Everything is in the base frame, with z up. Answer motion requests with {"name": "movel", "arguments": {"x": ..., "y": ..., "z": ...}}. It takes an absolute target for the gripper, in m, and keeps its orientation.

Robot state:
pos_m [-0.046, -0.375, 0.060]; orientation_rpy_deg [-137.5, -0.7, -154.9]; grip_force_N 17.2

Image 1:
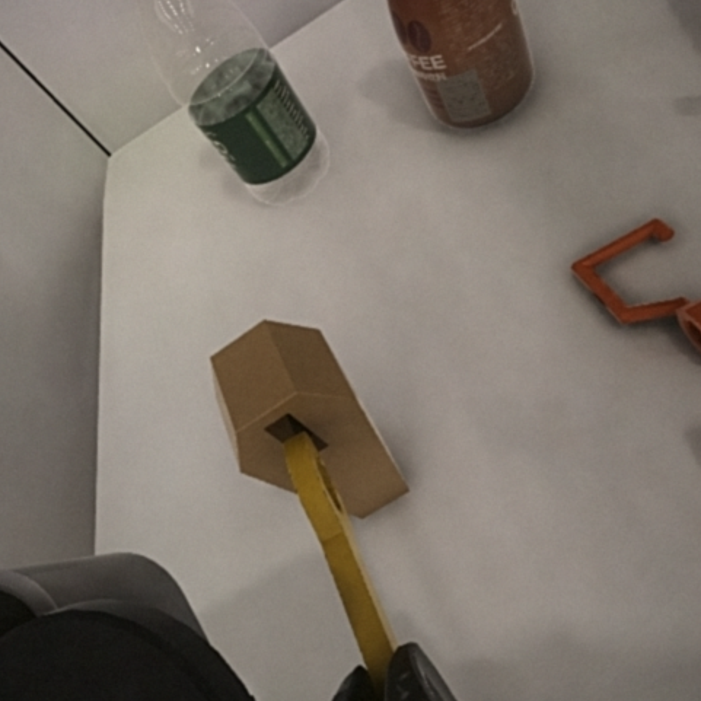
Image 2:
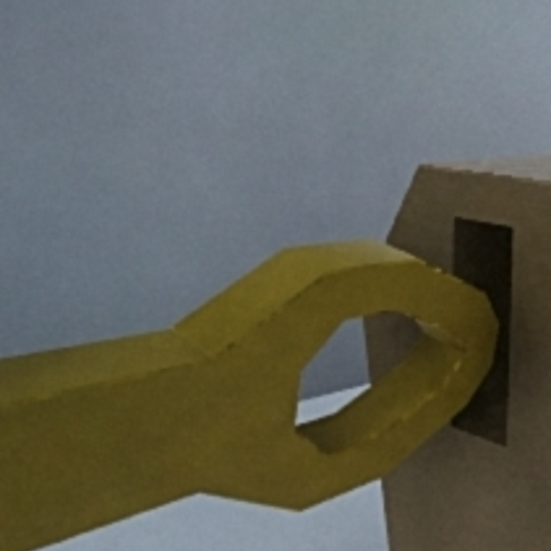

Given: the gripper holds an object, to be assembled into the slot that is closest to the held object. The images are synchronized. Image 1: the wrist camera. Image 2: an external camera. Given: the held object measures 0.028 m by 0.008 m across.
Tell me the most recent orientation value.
[-137.5, -0.7, -154.9]
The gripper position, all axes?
[-0.046, -0.375, 0.060]
